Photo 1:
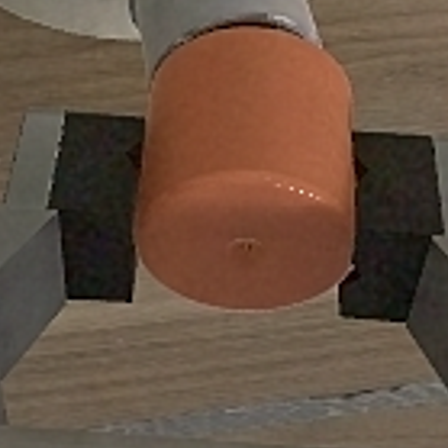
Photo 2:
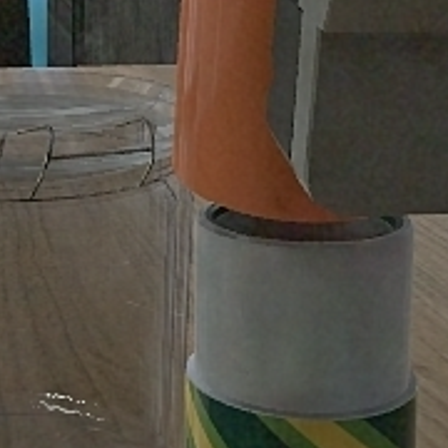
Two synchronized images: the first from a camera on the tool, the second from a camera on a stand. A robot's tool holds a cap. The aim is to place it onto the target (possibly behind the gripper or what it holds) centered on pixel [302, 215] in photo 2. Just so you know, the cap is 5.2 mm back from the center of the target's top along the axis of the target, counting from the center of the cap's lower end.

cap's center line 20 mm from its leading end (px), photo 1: [246, 222]
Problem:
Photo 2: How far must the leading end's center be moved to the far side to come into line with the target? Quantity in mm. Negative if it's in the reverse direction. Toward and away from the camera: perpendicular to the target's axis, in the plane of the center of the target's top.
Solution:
0.0
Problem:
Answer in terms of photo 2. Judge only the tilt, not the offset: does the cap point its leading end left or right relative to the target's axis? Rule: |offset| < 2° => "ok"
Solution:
left
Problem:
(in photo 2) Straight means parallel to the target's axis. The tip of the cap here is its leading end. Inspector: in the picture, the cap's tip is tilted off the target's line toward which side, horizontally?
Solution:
Left
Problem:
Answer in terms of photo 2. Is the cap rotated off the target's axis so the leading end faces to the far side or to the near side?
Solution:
far side
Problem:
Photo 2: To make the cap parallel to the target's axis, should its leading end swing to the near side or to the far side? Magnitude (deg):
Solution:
near side, 11.4°
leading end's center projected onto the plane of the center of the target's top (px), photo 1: [243, 74]
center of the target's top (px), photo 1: [239, 82]
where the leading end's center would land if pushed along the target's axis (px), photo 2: [287, 214]
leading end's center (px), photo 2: [288, 170]
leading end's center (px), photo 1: [250, 101]
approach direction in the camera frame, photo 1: [-0.15, -0.70, 0.70]
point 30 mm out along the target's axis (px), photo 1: [284, 261]
